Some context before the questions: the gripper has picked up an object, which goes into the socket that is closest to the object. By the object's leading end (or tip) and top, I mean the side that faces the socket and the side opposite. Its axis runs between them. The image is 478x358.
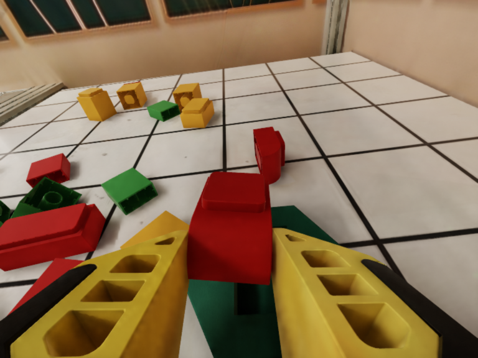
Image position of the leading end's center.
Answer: (233, 237)

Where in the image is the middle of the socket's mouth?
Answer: (264, 263)

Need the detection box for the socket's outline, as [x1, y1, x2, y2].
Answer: [233, 225, 306, 315]

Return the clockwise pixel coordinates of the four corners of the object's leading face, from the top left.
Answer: (209, 206), (265, 209), (269, 285), (186, 278)

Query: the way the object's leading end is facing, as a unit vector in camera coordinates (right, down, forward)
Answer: [-0.02, 0.88, 0.48]

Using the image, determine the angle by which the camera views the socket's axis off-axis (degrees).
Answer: 30°

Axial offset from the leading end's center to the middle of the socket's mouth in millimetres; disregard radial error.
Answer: 25.3 mm

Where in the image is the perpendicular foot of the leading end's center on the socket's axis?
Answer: (262, 235)

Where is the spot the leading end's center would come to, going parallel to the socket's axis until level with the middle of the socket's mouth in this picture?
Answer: (239, 266)

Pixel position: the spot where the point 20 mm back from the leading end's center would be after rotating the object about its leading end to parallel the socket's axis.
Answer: (227, 208)

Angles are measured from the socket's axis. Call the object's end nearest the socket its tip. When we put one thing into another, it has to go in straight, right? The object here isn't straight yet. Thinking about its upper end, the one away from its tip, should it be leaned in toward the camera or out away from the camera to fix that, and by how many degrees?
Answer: In toward the camera, 10 degrees.

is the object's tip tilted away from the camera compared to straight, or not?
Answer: no

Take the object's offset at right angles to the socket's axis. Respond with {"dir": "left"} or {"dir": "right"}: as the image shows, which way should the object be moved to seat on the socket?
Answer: {"dir": "right"}

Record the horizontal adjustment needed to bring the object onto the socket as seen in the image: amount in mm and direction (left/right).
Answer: 13.5 mm right

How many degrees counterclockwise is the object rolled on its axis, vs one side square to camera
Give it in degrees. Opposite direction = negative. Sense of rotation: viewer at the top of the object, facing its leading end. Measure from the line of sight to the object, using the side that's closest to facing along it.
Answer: -5

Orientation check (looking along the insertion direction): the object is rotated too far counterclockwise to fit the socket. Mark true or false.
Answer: False

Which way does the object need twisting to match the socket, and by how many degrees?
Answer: Counterclockwise, 4°

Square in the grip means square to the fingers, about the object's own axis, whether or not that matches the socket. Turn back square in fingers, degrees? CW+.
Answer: -6°

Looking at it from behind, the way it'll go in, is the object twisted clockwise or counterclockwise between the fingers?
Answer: clockwise

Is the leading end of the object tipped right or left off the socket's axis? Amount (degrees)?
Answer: Left, 8°
